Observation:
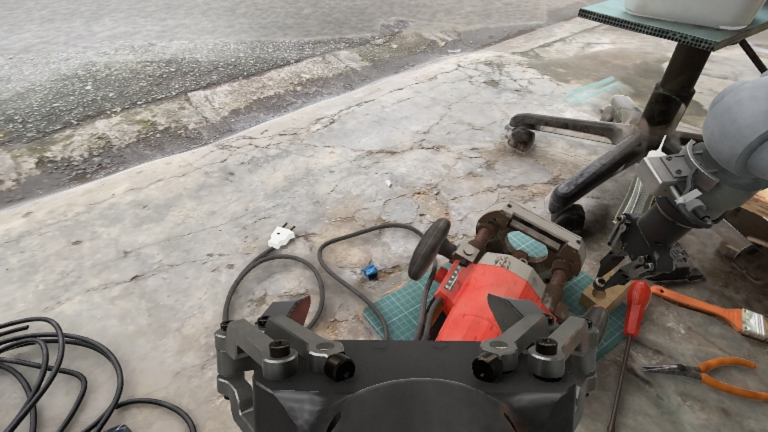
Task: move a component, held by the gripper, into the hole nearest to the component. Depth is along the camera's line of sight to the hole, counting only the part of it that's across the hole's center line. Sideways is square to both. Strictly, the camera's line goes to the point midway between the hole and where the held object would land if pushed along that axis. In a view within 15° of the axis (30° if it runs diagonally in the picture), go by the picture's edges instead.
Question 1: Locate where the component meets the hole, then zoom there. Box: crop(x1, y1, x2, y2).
crop(560, 230, 660, 330)
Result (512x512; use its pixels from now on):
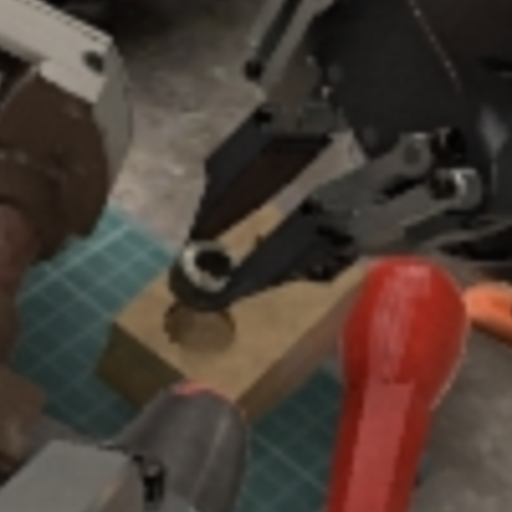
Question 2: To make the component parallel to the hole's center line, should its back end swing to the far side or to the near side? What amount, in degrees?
Unclear from this view: somewhere between 18.0° to the near side and 14.0° to the far side. A closer look or another angle would help.
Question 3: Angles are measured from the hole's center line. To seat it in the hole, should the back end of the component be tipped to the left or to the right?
left
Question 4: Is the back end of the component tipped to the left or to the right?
right
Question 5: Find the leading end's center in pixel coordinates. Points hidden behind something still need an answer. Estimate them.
[200, 285]
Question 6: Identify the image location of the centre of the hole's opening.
[199, 325]
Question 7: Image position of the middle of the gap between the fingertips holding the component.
[201, 281]
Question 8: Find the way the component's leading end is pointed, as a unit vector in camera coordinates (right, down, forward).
[0.10, 0.62, 0.78]
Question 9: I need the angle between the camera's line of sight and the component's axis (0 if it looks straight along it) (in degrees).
34.6°
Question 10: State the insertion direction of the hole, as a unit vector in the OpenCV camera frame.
[0.30, 0.56, 0.77]
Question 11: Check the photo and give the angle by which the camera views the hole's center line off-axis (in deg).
25.3°
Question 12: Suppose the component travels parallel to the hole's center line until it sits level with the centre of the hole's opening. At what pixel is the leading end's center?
[190, 328]
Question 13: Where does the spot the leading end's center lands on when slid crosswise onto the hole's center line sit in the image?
[209, 282]
